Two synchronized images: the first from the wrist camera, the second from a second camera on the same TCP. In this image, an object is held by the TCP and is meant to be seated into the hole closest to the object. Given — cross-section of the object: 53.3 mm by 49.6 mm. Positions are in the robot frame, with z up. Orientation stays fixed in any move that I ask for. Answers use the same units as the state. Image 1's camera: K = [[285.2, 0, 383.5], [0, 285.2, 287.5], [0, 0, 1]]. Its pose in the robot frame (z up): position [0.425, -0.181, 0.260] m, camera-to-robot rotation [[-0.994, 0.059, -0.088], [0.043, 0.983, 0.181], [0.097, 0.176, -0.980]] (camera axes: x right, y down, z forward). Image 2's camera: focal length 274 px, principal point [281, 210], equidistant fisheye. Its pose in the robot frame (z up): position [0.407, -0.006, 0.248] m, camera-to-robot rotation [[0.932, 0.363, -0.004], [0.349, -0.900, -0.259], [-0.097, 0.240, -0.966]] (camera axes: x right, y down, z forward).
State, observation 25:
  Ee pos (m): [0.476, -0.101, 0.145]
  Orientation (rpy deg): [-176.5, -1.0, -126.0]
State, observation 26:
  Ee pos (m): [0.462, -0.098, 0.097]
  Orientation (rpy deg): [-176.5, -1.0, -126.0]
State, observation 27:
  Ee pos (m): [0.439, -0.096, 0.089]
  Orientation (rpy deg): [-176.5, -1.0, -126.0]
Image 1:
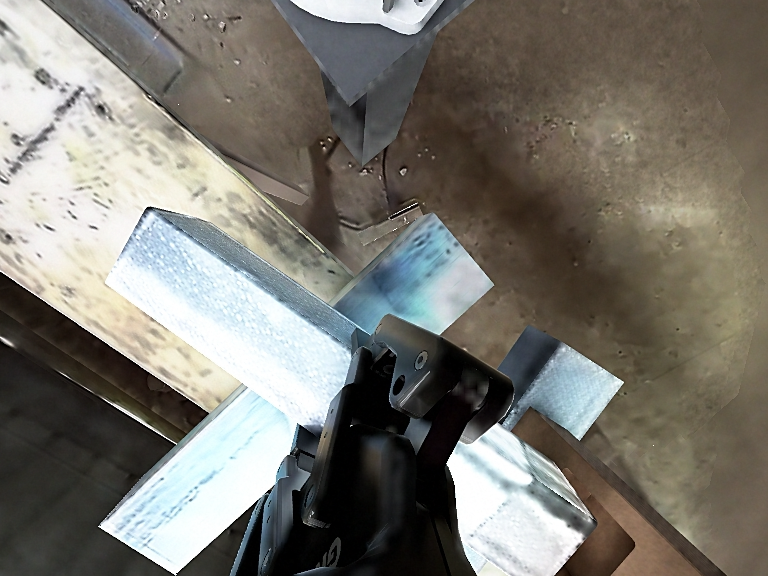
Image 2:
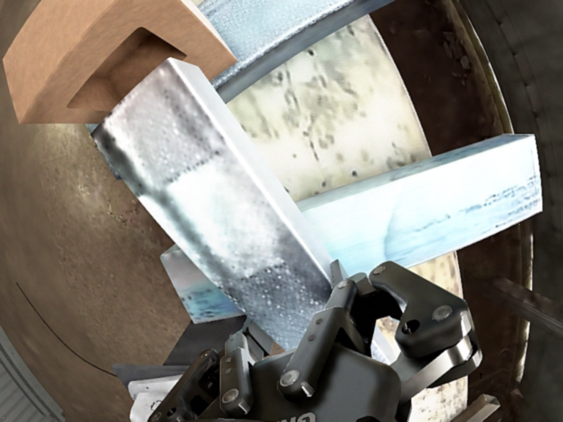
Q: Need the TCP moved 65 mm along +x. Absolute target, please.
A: [0.504, -0.096, 0.089]

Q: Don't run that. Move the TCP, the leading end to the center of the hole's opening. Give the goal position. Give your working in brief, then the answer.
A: Now at [0.439, -0.096, 0.089]
Move by [-0.013, 0.007, 0.004]
x: 0.439 - 0.013 = 0.426
y: -0.096 + 0.007 = -0.089
z: 0.089 + 0.004 = 0.093
=> [0.426, -0.089, 0.093]

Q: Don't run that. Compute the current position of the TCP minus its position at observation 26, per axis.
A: [-0.023, 0.002, -0.008]
